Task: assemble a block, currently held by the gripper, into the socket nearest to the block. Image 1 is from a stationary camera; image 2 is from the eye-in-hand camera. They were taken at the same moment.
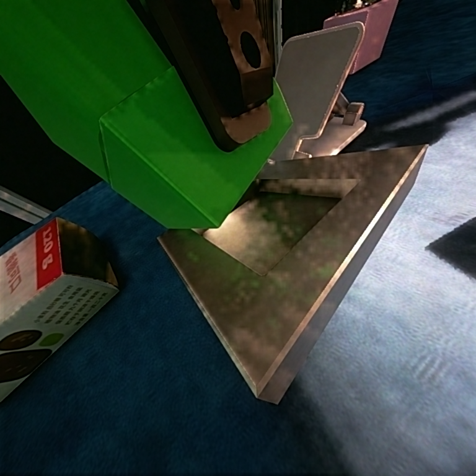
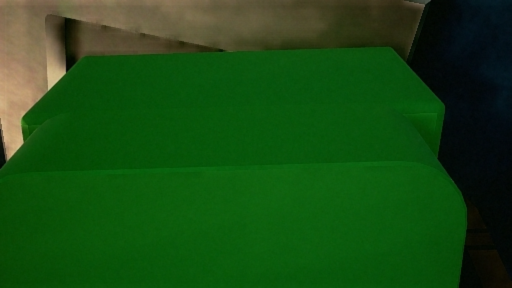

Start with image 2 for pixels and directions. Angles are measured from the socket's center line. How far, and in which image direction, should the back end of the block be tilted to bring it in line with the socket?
5° to the left

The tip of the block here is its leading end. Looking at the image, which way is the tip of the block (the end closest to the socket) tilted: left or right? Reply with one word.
left
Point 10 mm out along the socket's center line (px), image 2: [160, 174]
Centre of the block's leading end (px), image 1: [219, 186]
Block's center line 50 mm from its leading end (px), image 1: [131, 85]
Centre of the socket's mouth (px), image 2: [171, 149]
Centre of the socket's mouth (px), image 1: [258, 207]

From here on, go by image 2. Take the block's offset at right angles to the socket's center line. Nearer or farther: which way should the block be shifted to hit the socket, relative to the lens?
Farther

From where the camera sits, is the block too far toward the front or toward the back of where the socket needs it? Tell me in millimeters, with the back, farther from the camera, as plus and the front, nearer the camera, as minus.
-10.6 mm
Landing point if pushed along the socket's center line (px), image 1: [229, 208]

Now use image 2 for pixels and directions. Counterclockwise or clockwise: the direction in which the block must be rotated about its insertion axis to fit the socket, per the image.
clockwise

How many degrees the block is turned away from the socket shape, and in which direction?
10° counterclockwise
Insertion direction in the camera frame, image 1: [0.36, 0.73, 0.59]
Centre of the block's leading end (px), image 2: [235, 183]

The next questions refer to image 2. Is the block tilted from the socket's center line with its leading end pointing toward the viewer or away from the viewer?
Away

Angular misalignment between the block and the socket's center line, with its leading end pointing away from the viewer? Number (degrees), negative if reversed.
16
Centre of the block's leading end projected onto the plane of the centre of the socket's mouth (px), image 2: [247, 145]
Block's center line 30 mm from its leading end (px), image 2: [232, 259]
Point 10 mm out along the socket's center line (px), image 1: [253, 190]
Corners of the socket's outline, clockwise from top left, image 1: [188, 226], [254, 179], [361, 178], [270, 282]

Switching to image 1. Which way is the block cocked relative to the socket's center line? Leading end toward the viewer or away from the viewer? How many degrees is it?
0°
